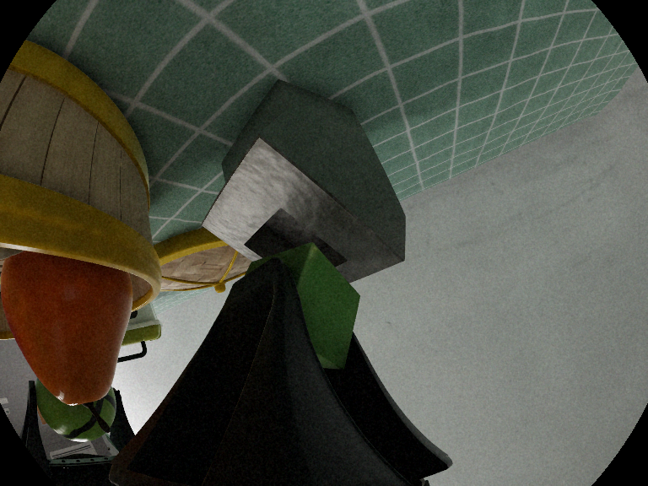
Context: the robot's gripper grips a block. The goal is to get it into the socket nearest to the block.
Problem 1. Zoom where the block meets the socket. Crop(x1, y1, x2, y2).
crop(220, 110, 480, 370)
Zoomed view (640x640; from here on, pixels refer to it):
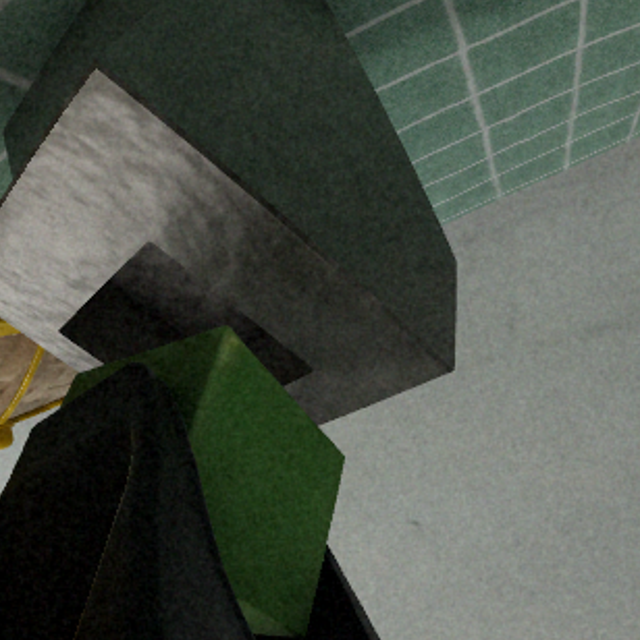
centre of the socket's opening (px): (176, 349)
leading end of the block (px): (208, 413)
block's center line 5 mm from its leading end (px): (199, 437)
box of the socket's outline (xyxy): [55, 240, 317, 426]
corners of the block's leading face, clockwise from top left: (74, 368), (229, 319), (348, 456), (195, 476)
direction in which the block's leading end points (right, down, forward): [0.25, -0.71, 0.65]
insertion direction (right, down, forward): [0.24, -0.73, 0.64]
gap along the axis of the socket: 14.5 mm
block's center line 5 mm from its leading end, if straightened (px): (200, 438)
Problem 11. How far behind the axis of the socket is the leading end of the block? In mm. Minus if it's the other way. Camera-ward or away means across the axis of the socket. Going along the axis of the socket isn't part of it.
-6.5
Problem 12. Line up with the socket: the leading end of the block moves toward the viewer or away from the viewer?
away
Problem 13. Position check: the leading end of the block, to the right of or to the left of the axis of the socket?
right
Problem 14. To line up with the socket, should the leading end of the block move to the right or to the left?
left
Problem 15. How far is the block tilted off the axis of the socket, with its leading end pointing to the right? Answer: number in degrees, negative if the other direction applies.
1
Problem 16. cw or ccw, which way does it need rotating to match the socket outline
ccw
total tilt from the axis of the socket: 1 degree
